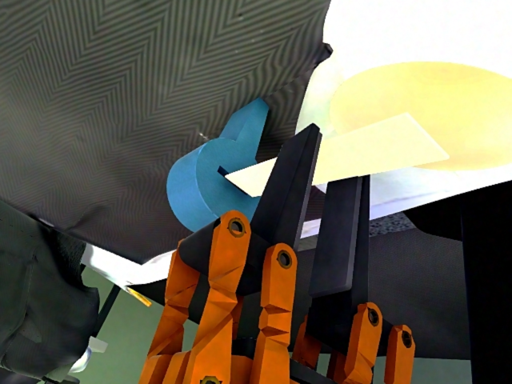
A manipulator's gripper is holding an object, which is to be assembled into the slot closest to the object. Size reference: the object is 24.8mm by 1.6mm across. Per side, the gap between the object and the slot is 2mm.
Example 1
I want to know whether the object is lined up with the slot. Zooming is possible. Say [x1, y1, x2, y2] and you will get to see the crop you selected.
[190, 140, 290, 240]
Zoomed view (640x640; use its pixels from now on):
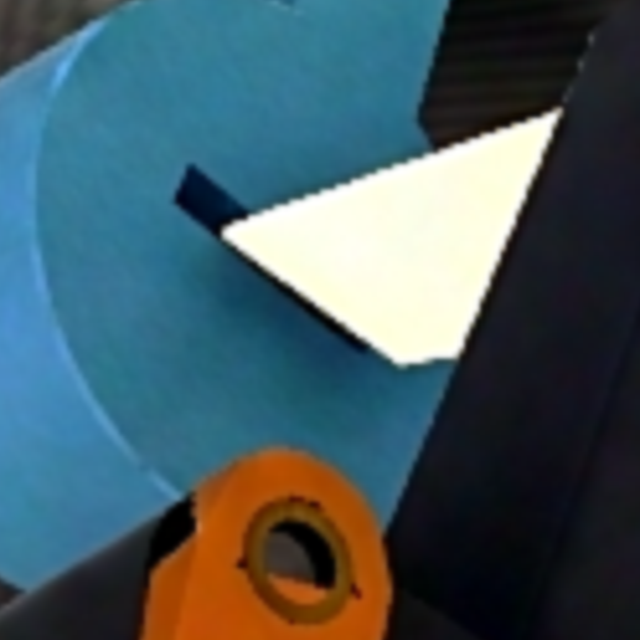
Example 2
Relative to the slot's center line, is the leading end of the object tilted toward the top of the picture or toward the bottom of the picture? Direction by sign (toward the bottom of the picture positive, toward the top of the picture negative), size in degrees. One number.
-3
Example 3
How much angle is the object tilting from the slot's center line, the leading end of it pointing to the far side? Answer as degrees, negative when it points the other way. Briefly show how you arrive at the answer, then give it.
Leading end at (315, 296)
30 mm back along its center line: (453, 260)
If it were straight, that would be at (513, 214)
The difference has a component of 61.6 px to the near side
At about 6.68 px/mm, that's 61.6 / 6.68 = 9.2 mm
Its tail end leans asin(9.2 / 30) = 18° that way, so its leading end points to the far side
Answer: 18
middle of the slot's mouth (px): (278, 261)
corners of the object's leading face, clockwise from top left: (228, 224), (405, 354), (399, 366), (220, 236)
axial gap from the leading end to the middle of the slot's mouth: 3.6 mm
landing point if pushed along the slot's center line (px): (293, 305)
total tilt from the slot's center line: 18°
